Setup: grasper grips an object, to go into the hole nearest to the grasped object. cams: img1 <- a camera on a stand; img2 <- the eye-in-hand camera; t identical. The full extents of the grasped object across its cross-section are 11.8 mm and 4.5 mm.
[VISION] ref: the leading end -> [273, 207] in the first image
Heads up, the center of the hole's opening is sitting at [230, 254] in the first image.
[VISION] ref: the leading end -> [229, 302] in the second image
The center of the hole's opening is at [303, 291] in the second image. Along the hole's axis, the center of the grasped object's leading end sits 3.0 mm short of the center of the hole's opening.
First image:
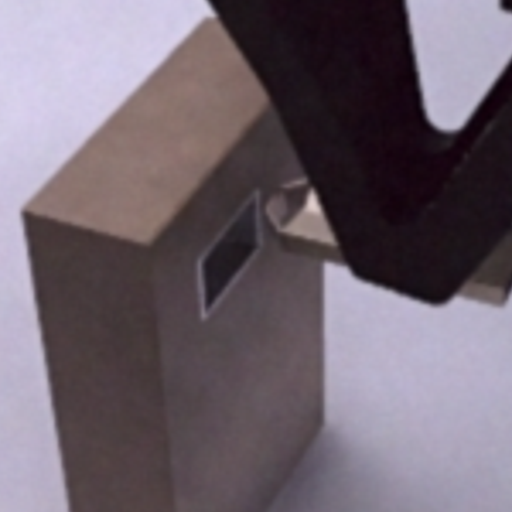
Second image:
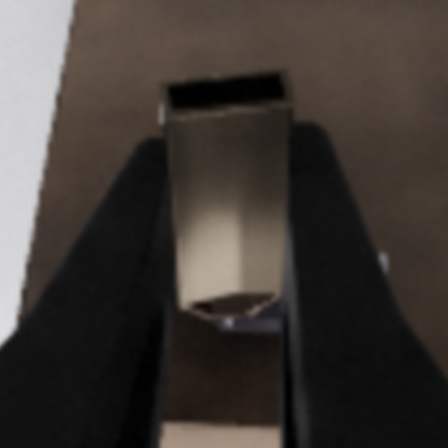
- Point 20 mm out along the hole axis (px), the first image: [356, 288]
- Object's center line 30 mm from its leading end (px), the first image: [466, 256]
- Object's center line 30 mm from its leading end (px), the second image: [227, 141]
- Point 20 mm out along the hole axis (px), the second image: [309, 191]
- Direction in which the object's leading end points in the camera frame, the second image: [0.02, 0.60, 0.80]
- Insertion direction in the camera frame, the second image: [0.02, 0.61, 0.79]
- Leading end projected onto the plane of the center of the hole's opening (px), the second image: [230, 315]
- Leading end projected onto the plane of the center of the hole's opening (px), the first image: [255, 203]

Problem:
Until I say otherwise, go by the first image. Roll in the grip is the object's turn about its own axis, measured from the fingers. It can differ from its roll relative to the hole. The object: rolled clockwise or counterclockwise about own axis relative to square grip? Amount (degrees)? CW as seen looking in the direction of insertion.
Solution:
Counterclockwise, 10.5°

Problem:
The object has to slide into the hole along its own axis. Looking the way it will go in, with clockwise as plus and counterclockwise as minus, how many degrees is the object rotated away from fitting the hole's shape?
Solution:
-10.7°

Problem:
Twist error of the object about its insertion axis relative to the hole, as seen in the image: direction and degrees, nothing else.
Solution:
counterclockwise 10.7°

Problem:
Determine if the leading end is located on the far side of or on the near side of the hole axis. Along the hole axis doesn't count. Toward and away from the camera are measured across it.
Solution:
Far side

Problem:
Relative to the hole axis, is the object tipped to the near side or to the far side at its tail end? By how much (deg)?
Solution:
Near side, 0.8°

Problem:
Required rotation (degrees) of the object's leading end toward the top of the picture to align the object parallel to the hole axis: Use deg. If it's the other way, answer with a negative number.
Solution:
0.2
